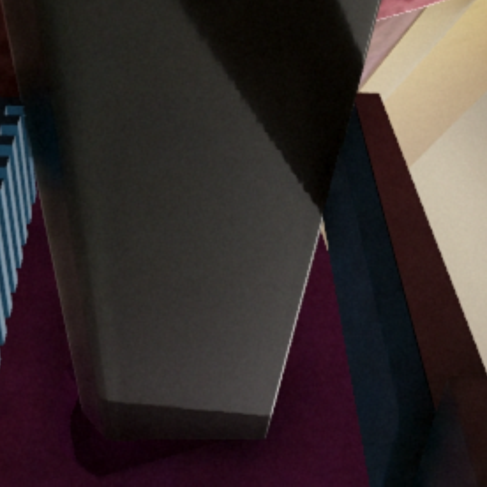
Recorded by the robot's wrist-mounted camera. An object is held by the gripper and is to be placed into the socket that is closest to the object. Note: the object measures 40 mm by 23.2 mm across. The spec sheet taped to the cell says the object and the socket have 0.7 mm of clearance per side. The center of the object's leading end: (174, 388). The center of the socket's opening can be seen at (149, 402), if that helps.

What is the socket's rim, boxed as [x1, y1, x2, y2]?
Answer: [53, 333, 251, 475]

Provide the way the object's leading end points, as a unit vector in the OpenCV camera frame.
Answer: [-0.10, 0.61, 0.79]

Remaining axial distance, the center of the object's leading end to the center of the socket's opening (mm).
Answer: Hard to tell when looking along the axis: about 0 to 10 mm. A side view would help.

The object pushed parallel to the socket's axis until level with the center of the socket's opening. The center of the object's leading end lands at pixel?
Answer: (173, 391)

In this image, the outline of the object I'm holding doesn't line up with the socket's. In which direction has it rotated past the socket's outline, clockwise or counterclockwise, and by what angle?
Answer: Clockwise, 15°.

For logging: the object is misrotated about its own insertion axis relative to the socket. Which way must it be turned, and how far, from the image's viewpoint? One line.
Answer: counterclockwise 15 degrees

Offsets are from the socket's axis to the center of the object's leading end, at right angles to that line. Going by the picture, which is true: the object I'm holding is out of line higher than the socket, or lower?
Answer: higher

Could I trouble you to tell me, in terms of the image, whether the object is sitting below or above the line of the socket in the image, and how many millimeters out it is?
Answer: Above, 2.5 mm

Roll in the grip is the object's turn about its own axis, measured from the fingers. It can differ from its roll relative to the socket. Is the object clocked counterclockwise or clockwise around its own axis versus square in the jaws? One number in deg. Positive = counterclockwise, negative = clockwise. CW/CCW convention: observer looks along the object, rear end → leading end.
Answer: 0

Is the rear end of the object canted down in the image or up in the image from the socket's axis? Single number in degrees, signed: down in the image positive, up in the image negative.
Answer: -13

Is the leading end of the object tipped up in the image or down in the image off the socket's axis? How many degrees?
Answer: 13 deg down
